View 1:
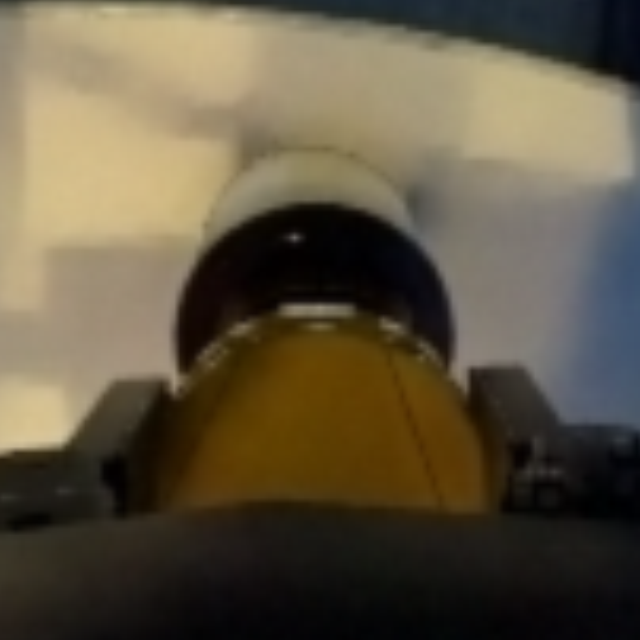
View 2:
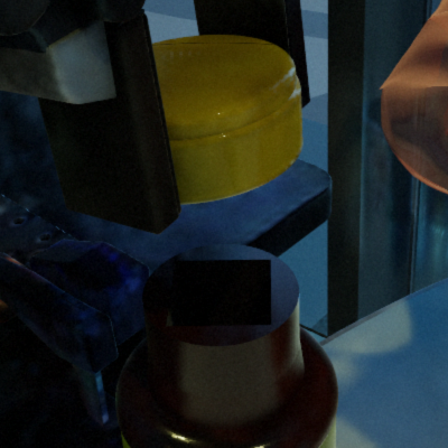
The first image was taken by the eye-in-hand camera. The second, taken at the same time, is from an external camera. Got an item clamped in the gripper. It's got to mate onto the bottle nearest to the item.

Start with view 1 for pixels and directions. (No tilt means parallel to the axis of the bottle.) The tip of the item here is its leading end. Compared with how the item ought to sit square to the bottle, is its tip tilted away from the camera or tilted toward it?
Away from the camera

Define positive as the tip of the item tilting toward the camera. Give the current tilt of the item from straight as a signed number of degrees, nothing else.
-5

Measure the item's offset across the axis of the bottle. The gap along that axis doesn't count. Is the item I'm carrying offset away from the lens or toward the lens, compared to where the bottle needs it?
It's offset toward the lens.

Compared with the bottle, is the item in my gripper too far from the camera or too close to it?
It's too close to the camera.

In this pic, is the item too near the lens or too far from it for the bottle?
Too near
